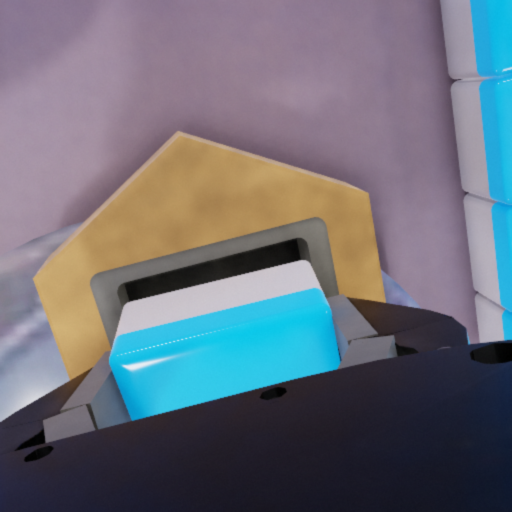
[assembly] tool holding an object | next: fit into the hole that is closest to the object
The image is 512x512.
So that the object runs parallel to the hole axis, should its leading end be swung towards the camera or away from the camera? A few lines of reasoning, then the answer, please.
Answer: If it were straight, the object would be seen about 25° from end-on
It's seen about 31° from end-on
Its back end leans 31 - 25 = 6° away from the camera, so its leading end points towards the camera
Final answer: Away

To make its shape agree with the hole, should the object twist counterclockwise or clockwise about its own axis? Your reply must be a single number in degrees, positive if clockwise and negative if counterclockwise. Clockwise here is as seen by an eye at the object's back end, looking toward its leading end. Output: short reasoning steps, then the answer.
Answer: Across its leading end, its midline runs from [141, 358] to [320, 314]
Matched to the hole, that would run from [141, 356] to [321, 315]
So it's rolled about 1° counterclockwise
Final answer: 1

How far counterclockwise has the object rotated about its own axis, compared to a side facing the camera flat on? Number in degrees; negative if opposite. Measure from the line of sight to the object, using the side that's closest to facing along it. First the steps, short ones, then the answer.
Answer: Across its leading end, its midline runs from [141, 358] to [320, 314]
Square to the camera, that would run from [138, 345] to [322, 327]
So it's rolled about 9° counterclockwise
Final answer: 9
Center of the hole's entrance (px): [228, 324]
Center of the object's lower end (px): [231, 336]
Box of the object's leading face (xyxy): [121, 256, 331, 409]
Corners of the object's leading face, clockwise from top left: [121, 301], [309, 256], [331, 367], [160, 409]
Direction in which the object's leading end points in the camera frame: [-0.09, -0.39, 0.92]
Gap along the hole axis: 8.6 mm
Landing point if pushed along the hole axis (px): [227, 324]
